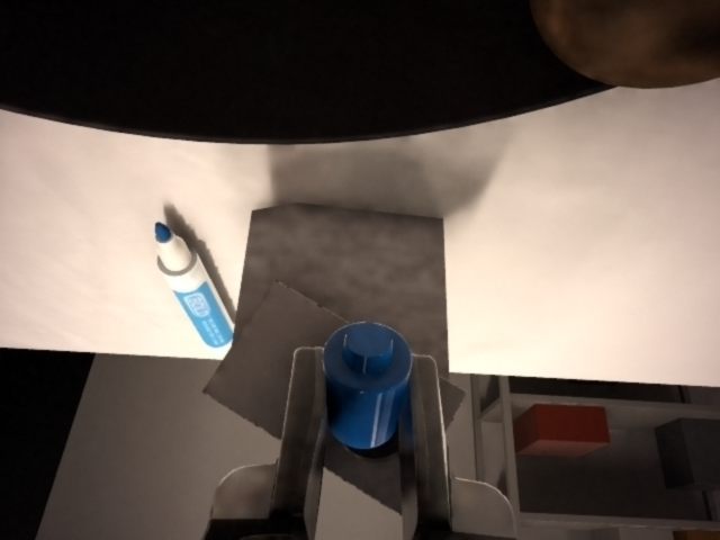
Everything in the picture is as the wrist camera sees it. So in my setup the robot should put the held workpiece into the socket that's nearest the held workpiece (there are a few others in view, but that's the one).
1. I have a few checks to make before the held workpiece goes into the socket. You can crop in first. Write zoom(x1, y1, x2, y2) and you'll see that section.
zoom(210, 280, 470, 540)
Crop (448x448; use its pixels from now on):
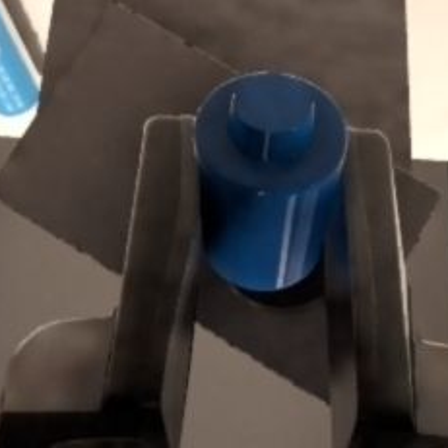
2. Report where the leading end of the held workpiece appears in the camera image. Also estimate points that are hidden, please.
[262, 238]
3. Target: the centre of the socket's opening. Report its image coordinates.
[287, 234]
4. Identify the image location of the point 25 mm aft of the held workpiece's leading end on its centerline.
[271, 121]
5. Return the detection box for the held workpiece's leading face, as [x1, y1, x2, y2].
[202, 189, 322, 292]
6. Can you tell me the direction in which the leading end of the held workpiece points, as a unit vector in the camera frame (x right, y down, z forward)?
[-0.04, 0.75, 0.66]
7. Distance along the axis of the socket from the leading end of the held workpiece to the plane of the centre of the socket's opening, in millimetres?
Hard to tell when looking along the axis: roughly 6 to 23 mm. A side view would settle it.
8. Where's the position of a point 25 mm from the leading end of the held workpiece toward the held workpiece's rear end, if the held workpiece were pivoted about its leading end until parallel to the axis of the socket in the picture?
[267, 238]
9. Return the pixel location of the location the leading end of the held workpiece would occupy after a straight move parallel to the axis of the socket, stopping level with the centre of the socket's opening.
[259, 238]
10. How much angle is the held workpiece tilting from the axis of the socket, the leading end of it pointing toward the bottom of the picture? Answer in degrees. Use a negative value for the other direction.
33
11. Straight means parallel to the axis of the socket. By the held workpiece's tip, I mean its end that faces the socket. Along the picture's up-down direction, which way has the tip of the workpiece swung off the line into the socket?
Downward
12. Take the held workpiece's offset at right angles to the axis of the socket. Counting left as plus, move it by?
-4.2 mm
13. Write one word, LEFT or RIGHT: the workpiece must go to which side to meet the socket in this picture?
RIGHT
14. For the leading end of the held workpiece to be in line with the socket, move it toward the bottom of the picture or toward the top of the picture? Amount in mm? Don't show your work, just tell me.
Up, 0.6 mm
